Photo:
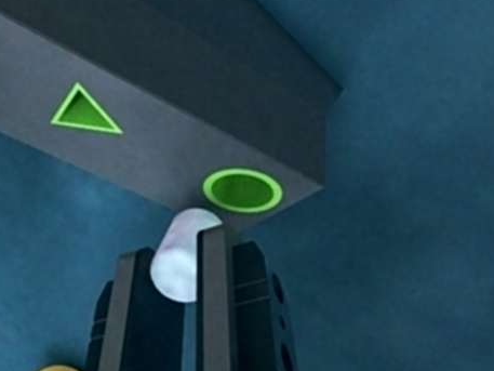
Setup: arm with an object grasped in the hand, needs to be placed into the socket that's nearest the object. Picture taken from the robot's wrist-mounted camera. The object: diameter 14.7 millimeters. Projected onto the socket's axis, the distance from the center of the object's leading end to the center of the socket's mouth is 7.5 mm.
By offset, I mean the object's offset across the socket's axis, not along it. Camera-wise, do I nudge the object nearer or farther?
nearer
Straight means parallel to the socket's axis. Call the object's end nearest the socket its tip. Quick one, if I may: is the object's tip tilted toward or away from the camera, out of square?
Away
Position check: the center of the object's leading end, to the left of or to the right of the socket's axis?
left
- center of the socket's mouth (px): (242, 191)
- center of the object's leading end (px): (198, 231)
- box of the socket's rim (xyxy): [210, 173, 273, 208]
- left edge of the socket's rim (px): (210, 187)
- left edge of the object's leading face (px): (171, 226)
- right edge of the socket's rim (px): (273, 196)
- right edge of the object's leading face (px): (226, 237)
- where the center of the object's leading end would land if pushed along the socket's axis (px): (202, 207)
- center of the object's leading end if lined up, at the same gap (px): (239, 217)
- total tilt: 32°
